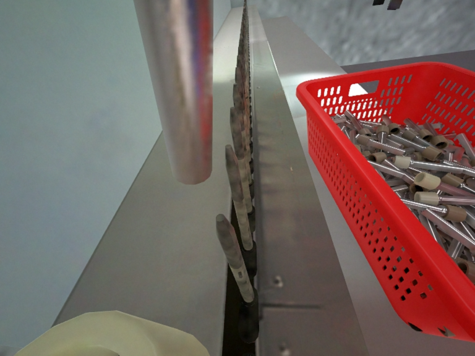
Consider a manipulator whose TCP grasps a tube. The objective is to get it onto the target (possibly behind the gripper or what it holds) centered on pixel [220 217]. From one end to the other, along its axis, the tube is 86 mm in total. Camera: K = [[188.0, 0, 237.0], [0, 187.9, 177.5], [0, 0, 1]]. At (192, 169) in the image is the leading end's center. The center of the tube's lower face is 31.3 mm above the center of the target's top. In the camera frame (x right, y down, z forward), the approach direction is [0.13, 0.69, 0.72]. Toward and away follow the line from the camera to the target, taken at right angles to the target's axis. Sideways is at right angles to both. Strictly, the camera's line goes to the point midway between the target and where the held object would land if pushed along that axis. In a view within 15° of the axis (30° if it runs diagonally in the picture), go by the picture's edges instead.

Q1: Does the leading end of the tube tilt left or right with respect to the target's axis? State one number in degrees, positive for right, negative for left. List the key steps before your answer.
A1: Leading end at (192, 169)
30 mm back along its center line: (181, 61)
If it were straight, that would be at (146, 60)
The difference has a component of 31.3 px right
At about 5.23 px/mm, that's 31.3 / 5.23 = 6.0 mm
Its top leans asin(6.0 / 30) = 12° that way, so its leading end points left
So: -12
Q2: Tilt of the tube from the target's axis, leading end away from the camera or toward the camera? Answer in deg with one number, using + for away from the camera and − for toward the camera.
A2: 7
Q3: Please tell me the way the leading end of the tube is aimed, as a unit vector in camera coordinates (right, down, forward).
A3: [-0.11, 0.66, 0.74]
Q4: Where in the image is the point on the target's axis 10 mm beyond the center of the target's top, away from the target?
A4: (215, 204)
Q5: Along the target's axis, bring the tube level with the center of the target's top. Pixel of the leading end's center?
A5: (214, 221)
